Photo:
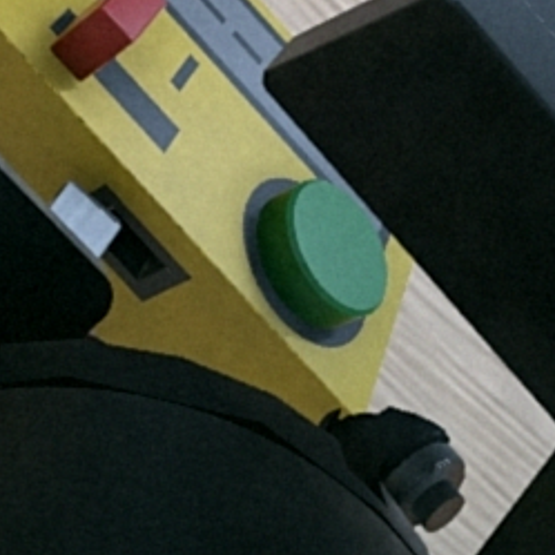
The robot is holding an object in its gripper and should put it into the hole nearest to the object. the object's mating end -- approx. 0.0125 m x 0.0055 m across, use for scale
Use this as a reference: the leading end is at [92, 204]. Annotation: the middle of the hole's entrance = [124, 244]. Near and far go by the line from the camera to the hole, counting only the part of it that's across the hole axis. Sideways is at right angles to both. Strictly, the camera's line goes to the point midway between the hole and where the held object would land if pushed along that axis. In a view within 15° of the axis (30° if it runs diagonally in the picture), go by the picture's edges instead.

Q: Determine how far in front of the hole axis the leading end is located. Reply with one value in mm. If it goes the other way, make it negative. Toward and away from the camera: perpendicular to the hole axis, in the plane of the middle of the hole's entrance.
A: 8
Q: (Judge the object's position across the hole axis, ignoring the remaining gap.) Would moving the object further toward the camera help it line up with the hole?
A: No
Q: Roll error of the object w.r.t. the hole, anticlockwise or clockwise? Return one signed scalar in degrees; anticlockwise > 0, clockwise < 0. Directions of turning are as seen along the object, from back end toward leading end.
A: 8
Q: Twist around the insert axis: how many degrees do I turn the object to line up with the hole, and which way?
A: 8°, clockwise
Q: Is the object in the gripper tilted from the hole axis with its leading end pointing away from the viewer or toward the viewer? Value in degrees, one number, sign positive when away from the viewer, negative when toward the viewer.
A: -9
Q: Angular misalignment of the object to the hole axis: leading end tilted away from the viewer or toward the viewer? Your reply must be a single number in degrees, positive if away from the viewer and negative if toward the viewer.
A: -9
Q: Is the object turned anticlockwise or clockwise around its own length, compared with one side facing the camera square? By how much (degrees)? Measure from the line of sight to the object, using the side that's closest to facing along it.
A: clockwise, 7°
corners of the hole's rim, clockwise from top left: [86, 223], [110, 208], [163, 266], [137, 279]
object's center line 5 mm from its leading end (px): [78, 223]
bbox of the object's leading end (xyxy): [60, 175, 125, 231]
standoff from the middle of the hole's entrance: 3 mm
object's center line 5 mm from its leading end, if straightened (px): [80, 221]
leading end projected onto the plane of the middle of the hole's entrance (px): [100, 193]
